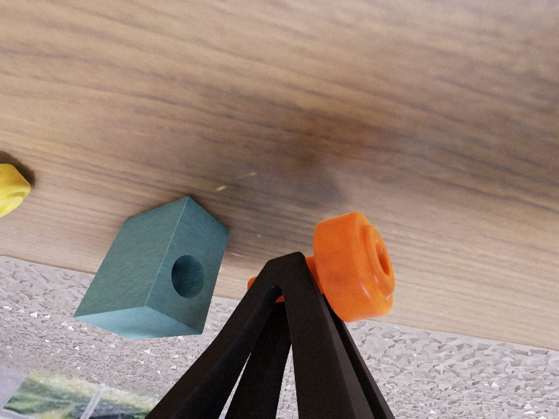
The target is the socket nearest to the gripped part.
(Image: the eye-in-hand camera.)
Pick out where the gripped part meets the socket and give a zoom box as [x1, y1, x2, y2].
[60, 109, 370, 419]
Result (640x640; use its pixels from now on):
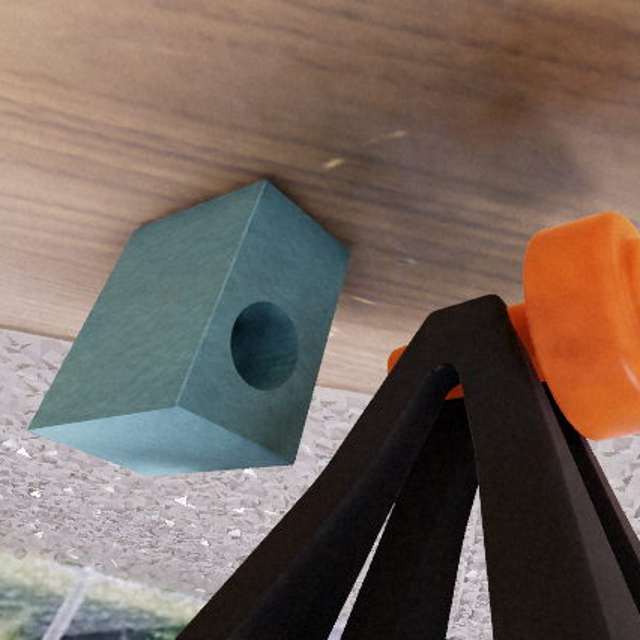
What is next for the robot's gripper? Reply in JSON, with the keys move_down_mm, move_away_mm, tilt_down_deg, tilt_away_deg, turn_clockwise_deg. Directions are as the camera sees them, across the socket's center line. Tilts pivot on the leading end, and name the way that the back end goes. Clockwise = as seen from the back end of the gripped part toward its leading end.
{"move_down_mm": -10.1, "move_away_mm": -2.5, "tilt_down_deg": 4, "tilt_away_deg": 0, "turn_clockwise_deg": 0}
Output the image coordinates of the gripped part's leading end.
[402, 373]
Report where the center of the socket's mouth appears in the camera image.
[266, 345]
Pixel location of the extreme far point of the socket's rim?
[298, 340]
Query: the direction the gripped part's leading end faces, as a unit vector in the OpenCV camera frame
[-0.83, 0.32, 0.46]
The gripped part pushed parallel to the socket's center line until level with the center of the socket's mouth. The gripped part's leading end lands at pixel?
[280, 392]
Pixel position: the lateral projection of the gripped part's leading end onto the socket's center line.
[386, 320]
